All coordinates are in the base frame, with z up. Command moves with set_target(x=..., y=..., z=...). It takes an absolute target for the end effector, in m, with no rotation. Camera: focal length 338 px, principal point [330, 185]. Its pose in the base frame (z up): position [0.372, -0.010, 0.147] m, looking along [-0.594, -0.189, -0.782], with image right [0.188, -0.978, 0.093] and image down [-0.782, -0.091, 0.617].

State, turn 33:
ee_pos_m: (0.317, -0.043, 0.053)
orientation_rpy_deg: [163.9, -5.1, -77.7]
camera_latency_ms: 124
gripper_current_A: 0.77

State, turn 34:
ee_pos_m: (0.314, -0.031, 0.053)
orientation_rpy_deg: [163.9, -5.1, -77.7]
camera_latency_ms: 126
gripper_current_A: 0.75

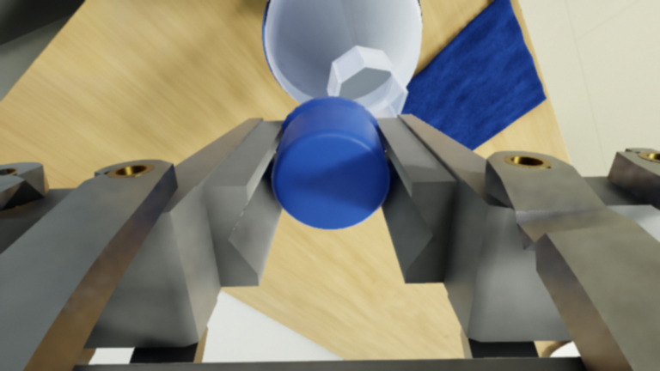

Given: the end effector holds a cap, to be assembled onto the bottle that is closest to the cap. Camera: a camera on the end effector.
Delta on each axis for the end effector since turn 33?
(-0.003, 0.012, 0.000)
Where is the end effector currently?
(0.314, -0.031, 0.053)
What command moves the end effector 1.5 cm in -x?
set_target(x=0.299, y=-0.031, z=0.053)
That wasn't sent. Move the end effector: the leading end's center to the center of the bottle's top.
set_target(x=0.322, y=-0.046, z=0.031)
